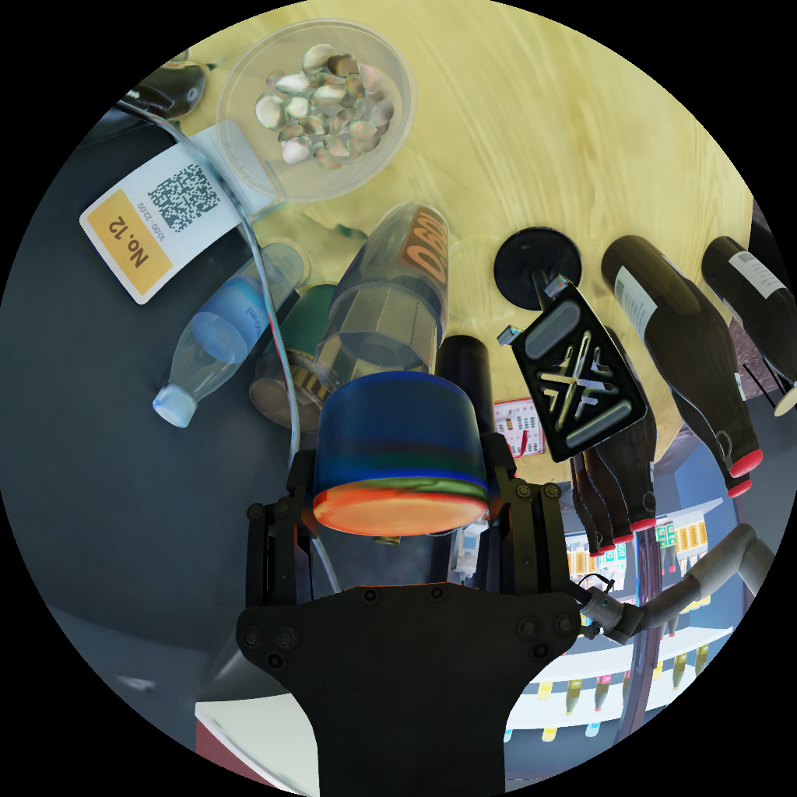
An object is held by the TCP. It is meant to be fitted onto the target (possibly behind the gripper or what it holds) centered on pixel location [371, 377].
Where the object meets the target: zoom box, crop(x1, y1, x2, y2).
crop(260, 240, 630, 610)
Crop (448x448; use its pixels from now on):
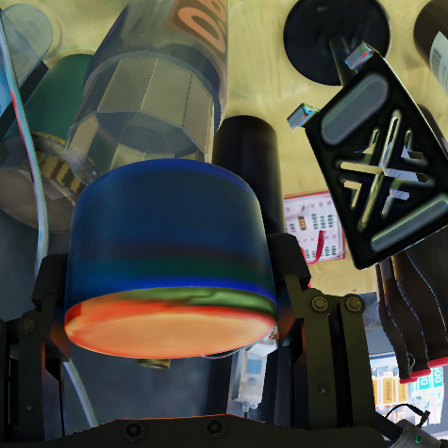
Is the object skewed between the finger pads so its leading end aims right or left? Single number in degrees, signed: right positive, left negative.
0
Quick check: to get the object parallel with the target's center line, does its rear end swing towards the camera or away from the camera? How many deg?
away, 3 degrees
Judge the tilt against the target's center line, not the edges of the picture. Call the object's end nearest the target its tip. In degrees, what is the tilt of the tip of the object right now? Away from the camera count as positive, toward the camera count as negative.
+3°
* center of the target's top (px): x=134, y=166
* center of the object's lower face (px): x=166, y=222
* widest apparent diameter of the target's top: 150 px
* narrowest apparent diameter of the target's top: 96 px
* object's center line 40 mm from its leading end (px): x=172, y=338
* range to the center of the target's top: 12.7 cm
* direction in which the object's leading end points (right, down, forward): [-0.04, -0.79, 0.62]
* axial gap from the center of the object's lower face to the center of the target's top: 0.0206 m
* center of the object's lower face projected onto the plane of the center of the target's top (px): x=174, y=175
